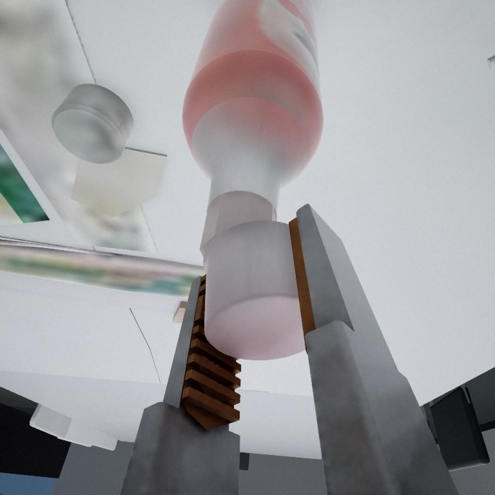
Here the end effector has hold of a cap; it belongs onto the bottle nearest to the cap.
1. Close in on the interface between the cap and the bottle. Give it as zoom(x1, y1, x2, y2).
zoom(190, 160, 420, 390)
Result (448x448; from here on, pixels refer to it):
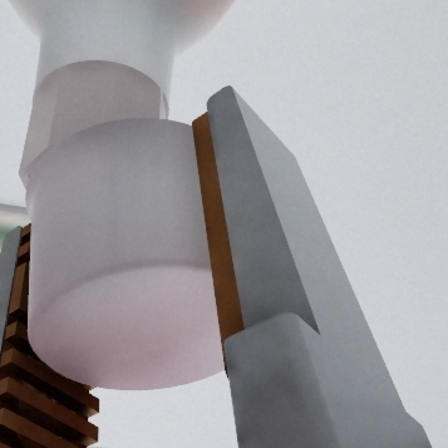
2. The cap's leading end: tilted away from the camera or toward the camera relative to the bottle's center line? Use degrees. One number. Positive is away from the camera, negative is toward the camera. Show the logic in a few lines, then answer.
If it were straight, the cap would be seen about 55° from end-on
It's seen about 48° from end-on
Its back end leans 55 - 48 = 7° toward the camera, so its leading end points away from the camera
Final answer: +7
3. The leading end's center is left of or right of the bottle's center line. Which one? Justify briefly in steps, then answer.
Leading end at (134, 200), bottle at (91, 188)
Gap along the axis ≈ 8.4 mm
Pushed straight on, it lands at (137, 155)
Its miss has a component of 42.8 px right
Scale that way ≈ 6.27 px/mm
Offset = 42.8 / 6.27 = 6.8 mm
Final answer: right
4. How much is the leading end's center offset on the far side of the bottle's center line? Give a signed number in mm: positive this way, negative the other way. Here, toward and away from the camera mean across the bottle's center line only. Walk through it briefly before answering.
Leading end at (134, 200), bottle at (91, 188)
Gap along the axis ≈ 8.4 mm
Pushed straight on, it lands at (137, 155)
Its miss has a component of 37.2 px toward the camera
Scale that way ≈ 3.77 px/mm
Offset = 37.2 / 3.77 = 9.9 mm
Final answer: -9.9
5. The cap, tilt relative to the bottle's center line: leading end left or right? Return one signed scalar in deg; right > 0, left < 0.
-7
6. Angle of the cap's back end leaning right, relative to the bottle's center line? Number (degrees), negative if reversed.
+7
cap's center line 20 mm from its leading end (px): (148, 320)
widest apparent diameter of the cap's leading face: 218 px
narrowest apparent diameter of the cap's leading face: 145 px
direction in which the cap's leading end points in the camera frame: [-0.06, -0.71, 0.70]
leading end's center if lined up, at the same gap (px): (86, 231)
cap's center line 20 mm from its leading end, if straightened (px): (125, 329)
